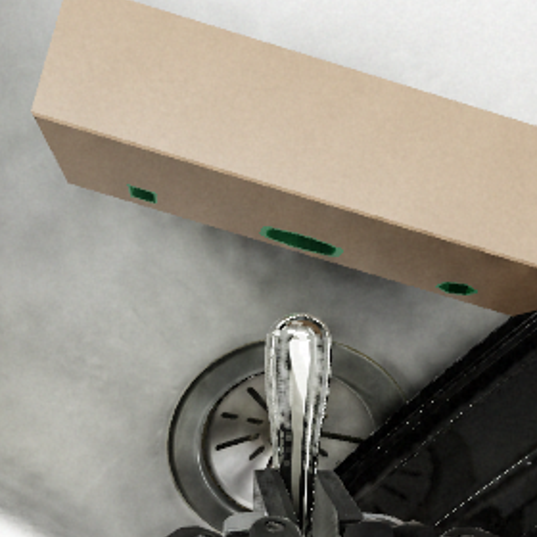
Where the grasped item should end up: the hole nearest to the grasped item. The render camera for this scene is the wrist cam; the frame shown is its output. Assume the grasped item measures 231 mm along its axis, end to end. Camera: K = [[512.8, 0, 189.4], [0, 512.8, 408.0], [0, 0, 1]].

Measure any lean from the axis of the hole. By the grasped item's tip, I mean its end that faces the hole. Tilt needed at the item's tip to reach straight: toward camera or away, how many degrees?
Away, 8°
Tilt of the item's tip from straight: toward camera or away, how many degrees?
Toward, 8°
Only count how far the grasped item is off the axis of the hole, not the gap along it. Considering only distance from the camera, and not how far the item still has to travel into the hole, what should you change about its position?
Move it closer to the camera
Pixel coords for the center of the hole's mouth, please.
(300, 242)
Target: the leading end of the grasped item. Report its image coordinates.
(299, 312)
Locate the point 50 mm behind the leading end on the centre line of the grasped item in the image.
(294, 469)
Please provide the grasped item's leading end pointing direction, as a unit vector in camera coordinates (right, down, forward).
[0.01, -0.99, -0.11]
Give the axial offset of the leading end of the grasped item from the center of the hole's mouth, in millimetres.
20 mm
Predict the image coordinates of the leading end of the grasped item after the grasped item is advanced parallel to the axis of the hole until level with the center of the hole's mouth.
(317, 250)
